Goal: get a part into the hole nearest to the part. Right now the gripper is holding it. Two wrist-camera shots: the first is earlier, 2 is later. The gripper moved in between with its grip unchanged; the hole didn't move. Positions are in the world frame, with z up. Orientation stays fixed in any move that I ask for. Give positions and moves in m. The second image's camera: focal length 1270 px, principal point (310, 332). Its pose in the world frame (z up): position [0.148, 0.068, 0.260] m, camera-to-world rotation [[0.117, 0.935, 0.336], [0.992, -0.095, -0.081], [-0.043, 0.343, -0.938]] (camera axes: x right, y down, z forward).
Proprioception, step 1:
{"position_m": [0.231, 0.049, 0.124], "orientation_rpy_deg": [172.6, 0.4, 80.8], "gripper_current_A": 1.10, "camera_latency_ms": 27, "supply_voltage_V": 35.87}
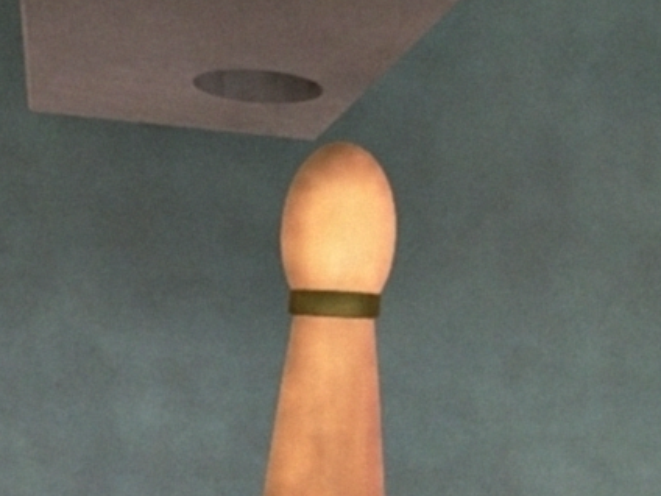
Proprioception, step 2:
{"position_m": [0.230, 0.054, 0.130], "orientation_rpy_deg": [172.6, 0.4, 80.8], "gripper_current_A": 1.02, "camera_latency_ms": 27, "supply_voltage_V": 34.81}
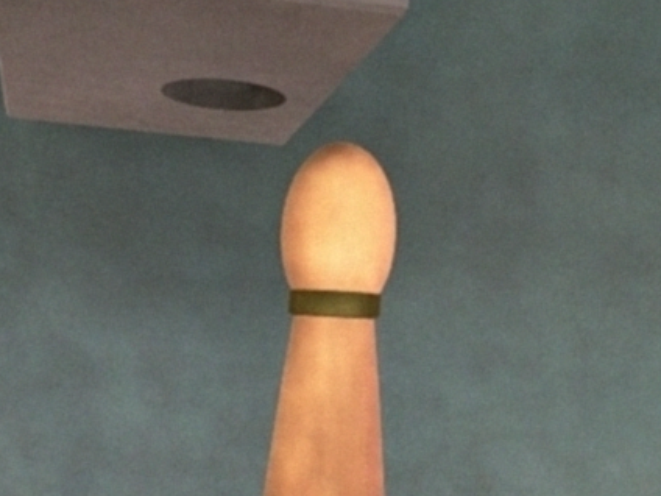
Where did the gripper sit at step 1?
[0.231, 0.049, 0.124]

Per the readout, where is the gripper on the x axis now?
0.230
